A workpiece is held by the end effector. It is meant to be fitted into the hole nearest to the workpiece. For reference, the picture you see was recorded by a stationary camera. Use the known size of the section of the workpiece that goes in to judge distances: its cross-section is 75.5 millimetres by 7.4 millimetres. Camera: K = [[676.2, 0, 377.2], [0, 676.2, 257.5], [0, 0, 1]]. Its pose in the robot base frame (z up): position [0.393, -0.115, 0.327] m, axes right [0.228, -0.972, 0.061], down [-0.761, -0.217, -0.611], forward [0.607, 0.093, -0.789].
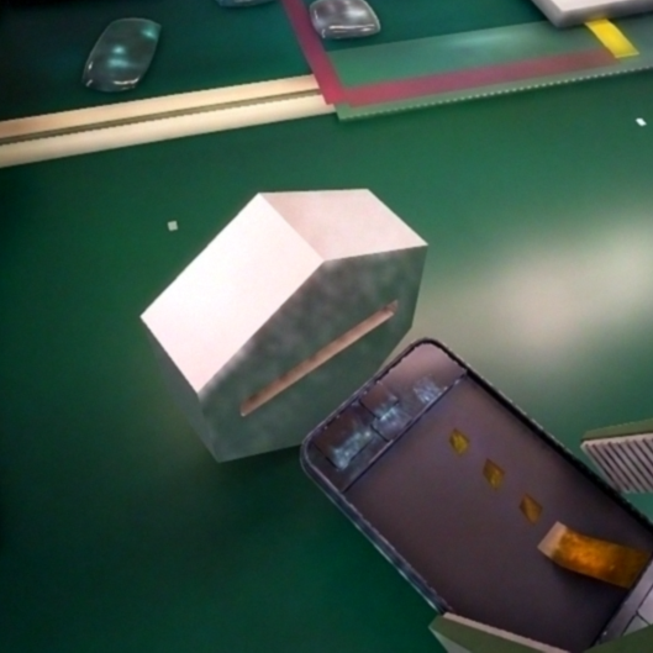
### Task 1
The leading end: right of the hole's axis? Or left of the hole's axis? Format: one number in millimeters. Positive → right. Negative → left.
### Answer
2.6
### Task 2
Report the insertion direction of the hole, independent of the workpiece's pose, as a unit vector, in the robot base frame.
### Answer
[0.60, 0.80, 0.00]
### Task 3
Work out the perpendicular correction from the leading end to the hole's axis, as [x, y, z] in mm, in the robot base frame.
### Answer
[-1.6, 1.2, -2.1]
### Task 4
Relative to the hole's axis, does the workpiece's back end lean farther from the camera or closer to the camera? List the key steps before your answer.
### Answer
If it were straight, the workpiece would be seen about 71° from end-on
It's seen about 75° from end-on
Its back end leans 75 - 71 = 4° farther from the camera, so its leading end points closer to the camera
Answer: farther
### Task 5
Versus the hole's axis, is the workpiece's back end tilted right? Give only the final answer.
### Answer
yes
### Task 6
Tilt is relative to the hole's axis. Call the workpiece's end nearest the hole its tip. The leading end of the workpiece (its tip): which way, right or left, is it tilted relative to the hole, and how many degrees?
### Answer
Left, 5°
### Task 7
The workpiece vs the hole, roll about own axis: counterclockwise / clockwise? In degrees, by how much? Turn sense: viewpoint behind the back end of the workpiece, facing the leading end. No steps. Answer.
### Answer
0°
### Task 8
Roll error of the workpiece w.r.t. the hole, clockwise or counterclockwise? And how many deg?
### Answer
0°
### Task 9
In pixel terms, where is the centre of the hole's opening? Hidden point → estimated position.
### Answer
(323,355)
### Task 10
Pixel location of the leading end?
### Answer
(362,388)
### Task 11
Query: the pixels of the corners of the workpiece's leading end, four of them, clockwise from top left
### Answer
(298,441), (420,333), (417,342), (298,449)
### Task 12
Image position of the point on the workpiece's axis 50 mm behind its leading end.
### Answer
(459,479)
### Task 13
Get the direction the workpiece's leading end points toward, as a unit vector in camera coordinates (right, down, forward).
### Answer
[-0.72, -0.59, 0.37]
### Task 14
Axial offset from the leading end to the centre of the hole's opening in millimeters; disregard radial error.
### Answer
21.9 mm
